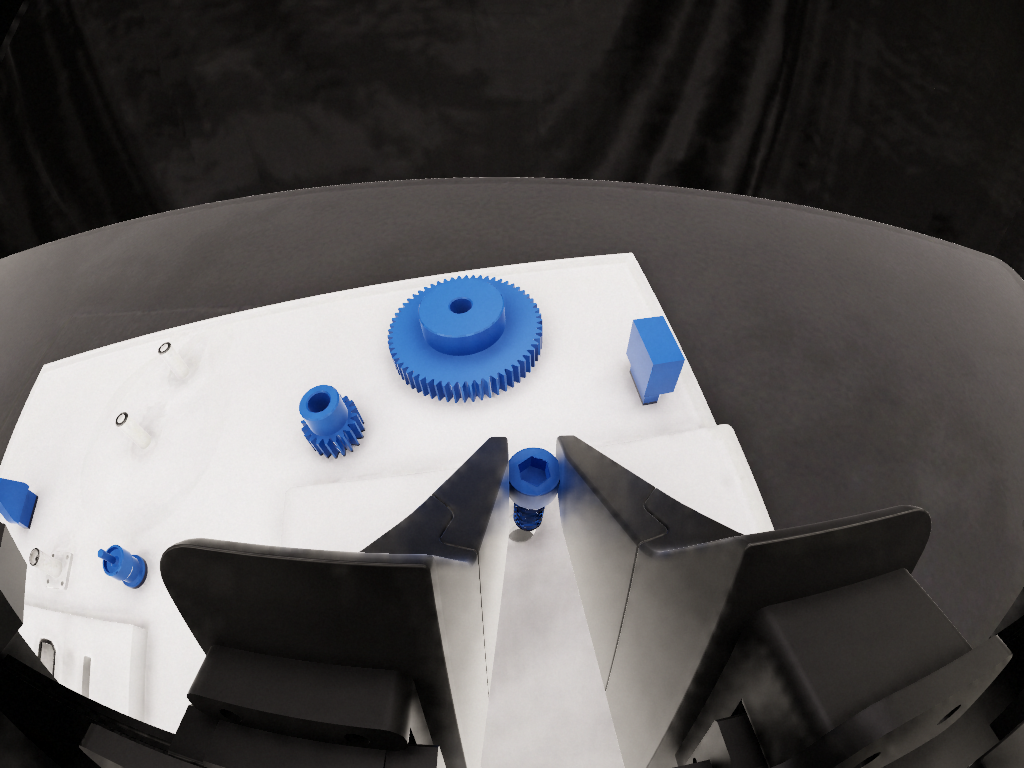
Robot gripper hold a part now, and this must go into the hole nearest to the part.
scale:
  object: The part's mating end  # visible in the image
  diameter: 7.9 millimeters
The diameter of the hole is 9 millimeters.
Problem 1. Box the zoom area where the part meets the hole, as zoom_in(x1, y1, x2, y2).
zoom_in(490, 460, 590, 560)
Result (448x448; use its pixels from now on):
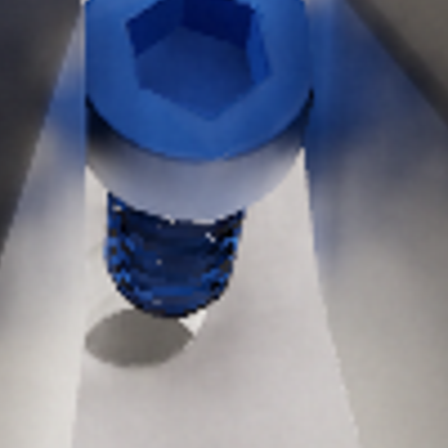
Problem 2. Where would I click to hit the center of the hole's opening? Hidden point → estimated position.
(133, 300)
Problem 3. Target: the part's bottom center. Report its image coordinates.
(169, 258)
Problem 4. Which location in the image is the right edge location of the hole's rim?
(204, 295)
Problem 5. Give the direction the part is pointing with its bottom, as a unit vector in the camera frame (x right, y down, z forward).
[-0.02, 0.62, 0.78]
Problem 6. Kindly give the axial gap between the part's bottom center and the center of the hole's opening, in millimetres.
7.3 mm
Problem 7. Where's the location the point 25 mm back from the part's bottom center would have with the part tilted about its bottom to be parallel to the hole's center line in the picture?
(161, 77)
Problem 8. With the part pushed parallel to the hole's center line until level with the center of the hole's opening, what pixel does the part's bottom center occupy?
(171, 299)
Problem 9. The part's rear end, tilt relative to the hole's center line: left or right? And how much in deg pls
Right, 3.8°
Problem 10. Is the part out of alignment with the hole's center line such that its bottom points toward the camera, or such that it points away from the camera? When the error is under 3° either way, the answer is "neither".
neither
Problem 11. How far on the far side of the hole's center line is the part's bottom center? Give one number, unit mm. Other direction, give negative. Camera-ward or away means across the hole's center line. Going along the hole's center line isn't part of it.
-0.1
